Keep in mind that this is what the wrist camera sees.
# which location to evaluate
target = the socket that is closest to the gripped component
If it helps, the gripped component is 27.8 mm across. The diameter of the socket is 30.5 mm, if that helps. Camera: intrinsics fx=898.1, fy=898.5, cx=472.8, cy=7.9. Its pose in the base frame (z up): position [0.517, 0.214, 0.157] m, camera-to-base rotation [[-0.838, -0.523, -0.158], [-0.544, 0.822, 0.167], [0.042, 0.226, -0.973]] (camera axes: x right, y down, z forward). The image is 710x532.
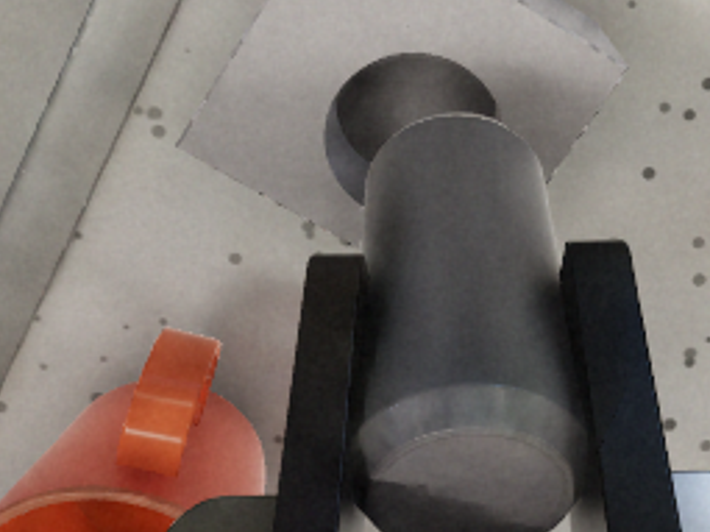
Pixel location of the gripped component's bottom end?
[454, 171]

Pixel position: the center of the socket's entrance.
[414, 138]

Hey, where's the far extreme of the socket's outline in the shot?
[414, 221]

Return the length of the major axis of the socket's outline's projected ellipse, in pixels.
179

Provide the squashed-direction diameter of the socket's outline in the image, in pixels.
168

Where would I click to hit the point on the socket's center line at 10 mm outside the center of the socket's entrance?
[412, 161]

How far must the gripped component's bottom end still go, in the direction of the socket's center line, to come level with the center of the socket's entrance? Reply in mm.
10.2 mm

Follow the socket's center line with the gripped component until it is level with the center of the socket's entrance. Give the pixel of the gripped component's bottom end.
[452, 147]

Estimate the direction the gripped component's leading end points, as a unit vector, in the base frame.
[0.16, -0.22, -0.96]

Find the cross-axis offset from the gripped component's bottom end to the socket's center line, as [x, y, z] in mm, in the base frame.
[6.5, 2.1, 0.0]

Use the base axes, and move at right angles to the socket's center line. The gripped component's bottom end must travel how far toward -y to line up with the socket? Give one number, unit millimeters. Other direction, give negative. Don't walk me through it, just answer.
-2.1

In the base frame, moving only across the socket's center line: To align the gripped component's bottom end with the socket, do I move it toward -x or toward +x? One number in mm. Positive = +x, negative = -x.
6.5

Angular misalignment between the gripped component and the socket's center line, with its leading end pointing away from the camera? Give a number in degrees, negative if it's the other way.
-16

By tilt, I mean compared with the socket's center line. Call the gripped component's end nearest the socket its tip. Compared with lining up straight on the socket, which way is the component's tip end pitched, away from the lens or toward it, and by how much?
Toward the lens, 16°

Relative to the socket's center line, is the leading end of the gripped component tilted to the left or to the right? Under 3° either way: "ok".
ok
